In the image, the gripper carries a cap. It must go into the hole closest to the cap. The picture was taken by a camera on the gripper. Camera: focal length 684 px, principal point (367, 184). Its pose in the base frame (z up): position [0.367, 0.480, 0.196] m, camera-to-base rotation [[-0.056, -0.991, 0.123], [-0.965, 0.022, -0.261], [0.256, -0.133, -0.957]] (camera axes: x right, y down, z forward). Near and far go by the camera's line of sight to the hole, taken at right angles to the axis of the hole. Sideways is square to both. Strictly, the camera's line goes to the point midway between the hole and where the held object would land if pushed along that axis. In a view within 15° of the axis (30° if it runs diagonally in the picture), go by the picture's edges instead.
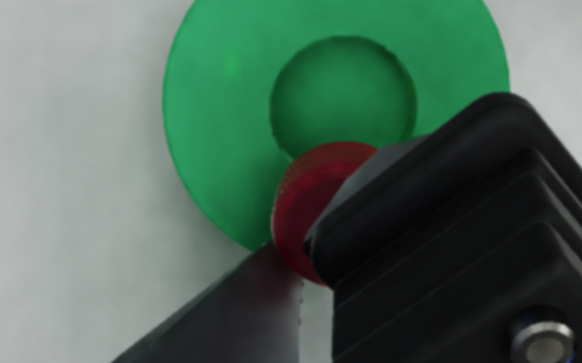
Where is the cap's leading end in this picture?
(345, 204)
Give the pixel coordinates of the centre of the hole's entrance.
(344, 111)
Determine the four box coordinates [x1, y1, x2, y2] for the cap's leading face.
[276, 140, 415, 262]
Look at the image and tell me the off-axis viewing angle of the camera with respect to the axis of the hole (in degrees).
14.5 deg
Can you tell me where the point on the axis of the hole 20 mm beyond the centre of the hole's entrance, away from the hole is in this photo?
(360, 132)
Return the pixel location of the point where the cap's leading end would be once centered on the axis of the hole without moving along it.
(349, 118)
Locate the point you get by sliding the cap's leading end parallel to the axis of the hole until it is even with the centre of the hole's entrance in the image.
(340, 193)
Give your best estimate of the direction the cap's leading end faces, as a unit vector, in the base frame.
[0.57, -0.24, -0.79]
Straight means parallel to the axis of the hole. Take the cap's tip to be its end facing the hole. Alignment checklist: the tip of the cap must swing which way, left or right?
left
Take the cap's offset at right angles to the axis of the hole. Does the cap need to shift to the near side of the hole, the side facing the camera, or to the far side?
near
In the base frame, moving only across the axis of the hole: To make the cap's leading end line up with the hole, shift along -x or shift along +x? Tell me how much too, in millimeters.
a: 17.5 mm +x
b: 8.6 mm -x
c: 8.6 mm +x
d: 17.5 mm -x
a
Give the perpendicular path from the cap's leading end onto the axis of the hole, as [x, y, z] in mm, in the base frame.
[17.5, 0.1, 8.2]
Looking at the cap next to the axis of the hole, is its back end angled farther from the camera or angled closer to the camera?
farther
